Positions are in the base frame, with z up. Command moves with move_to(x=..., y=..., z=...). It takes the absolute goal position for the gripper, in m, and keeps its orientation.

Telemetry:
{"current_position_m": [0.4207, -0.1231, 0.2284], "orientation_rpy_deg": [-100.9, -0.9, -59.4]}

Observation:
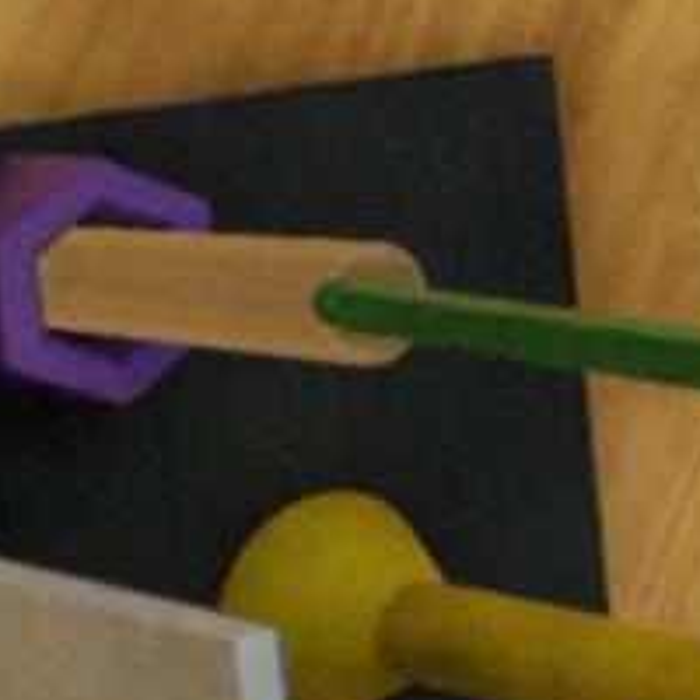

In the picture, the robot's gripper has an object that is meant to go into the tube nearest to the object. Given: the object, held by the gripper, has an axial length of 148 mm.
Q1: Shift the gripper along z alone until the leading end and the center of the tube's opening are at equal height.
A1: move_to(x=0.4207, y=-0.1231, z=0.2214)
